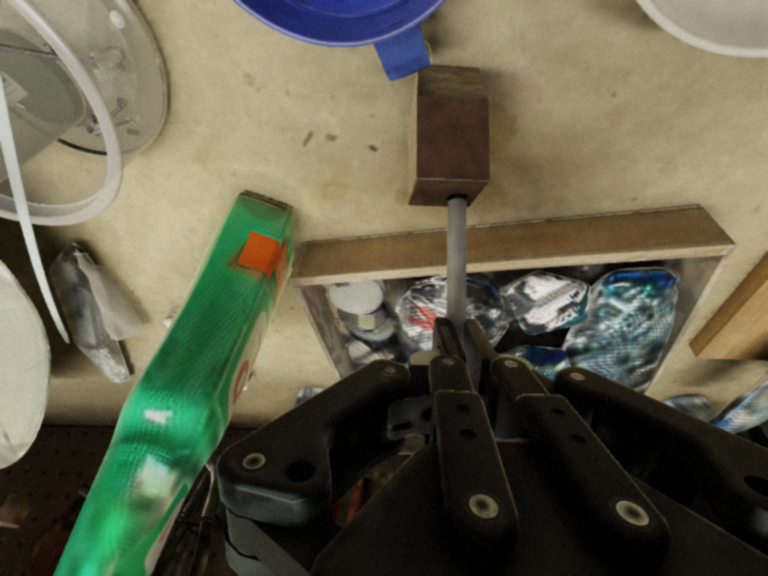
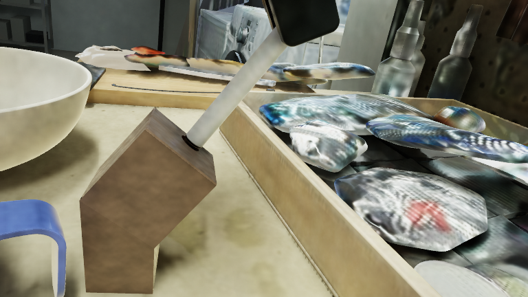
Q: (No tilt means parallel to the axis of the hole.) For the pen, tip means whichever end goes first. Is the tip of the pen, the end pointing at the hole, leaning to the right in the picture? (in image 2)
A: Yes

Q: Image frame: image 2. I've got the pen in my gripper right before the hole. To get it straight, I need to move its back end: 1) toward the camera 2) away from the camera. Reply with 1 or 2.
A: 2

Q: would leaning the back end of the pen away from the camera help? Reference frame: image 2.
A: yes

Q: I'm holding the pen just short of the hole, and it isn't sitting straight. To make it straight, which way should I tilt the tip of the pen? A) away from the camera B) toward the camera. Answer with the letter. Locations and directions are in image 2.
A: B
